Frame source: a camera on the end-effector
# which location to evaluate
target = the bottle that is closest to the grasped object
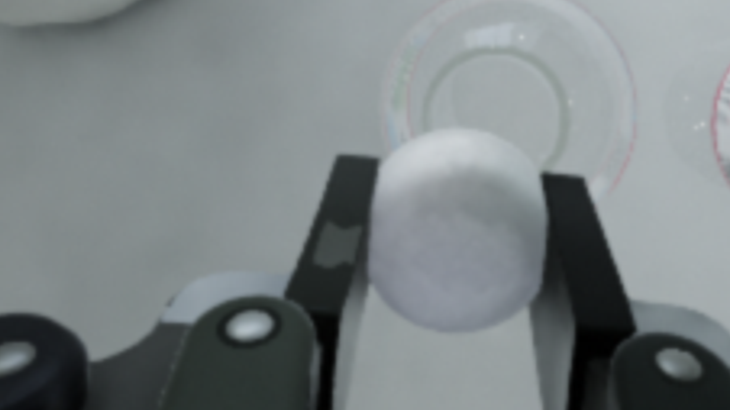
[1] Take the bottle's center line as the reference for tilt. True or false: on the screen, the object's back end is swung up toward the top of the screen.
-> False

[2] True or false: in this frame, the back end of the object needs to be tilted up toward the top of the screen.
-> True

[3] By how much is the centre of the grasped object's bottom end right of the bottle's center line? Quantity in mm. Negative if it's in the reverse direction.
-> -4.8

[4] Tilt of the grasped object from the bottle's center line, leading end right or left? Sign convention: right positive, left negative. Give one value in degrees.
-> -6

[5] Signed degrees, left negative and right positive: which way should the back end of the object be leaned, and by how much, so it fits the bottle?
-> -6°

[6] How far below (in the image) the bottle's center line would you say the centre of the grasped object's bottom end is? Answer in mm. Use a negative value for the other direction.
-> +13.5
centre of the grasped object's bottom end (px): (457, 211)
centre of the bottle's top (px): (491, 121)
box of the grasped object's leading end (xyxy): [368, 127, 547, 292]
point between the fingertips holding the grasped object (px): (455, 226)
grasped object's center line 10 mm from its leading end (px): (457, 246)

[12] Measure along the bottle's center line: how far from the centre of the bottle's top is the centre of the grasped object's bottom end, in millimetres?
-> Hard to tell when looking along the axis: probably 2 to 15 mm. A look from the side would settle it.
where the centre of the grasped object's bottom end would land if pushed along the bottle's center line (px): (463, 202)
